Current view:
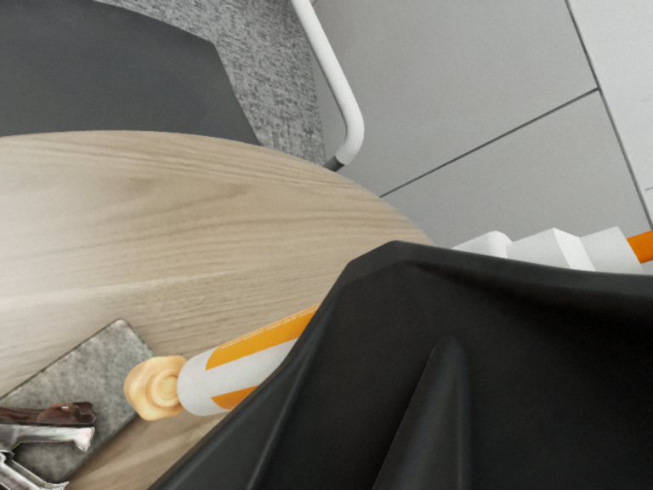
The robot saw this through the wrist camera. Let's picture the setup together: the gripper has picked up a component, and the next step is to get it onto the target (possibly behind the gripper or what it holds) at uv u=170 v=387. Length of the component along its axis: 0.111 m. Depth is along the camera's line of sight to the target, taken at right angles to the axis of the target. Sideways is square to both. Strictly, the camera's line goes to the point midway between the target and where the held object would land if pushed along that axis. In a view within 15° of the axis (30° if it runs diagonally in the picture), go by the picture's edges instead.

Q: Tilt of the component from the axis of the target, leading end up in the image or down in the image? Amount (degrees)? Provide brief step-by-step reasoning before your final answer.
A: Leading end at (205, 383)
50 mm back along its center line: (320, 348)
If it were straight, that would be at (295, 395)
The difference has a component of 51.8 px up in the image
At about 5.22 px/mm, that's 51.8 / 5.22 = 9.9 mm
Its back end leans asin(9.9 / 50) = 11° that way, so its leading end points down in the image
Answer: down, 11 deg
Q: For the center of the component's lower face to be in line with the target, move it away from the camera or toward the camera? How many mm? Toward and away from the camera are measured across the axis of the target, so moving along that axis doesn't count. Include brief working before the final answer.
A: Leading end at (205, 383), target at (170, 387)
Gap along the axis ≈ 4.4 mm
Pushed straight on, it lands at (200, 383)
Its miss has a component of 27.1 px away from the camera
Scale that way ≈ 3.29 px/mm
Offset = 27.1 / 3.29 = 8.2 mm
Answer: toward, 8.2 mm
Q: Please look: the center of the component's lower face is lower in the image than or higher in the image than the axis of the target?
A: higher
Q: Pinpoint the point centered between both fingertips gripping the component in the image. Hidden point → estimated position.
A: (402, 284)
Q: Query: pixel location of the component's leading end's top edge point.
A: (210, 354)
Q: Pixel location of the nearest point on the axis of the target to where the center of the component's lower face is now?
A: (174, 388)
